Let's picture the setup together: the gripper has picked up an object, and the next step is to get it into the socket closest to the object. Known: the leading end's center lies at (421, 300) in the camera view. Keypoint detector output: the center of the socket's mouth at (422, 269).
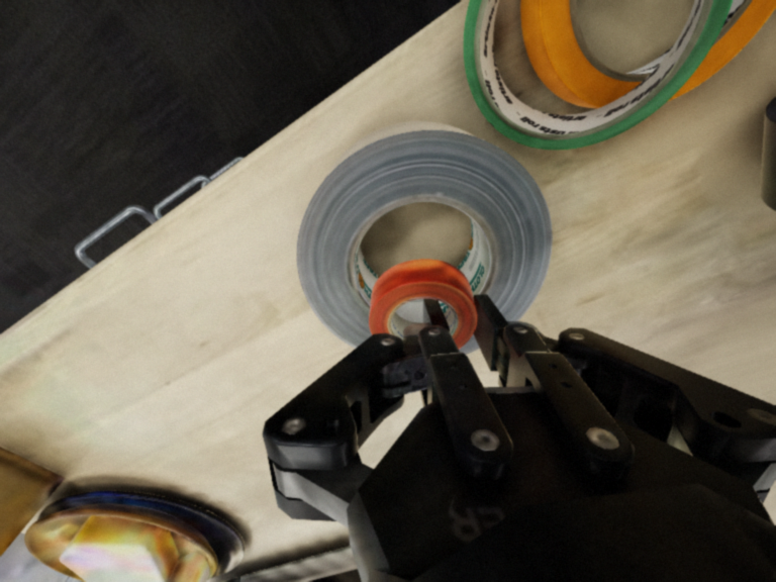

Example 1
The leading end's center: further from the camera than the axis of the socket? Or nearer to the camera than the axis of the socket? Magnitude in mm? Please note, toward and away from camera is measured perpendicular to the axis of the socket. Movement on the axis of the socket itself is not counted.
further, 11.7 mm
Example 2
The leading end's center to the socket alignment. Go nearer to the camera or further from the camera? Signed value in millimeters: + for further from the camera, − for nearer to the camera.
-11.7
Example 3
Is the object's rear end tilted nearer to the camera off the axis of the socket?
no
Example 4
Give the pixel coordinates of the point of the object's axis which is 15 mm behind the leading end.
(423, 319)
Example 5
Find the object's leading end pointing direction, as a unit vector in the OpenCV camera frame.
[0.00, -0.61, 0.79]
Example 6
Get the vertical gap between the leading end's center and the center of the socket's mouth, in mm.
12.1 mm
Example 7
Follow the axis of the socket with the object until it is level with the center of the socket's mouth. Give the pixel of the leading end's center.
(419, 288)
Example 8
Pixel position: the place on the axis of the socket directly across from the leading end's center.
(424, 280)
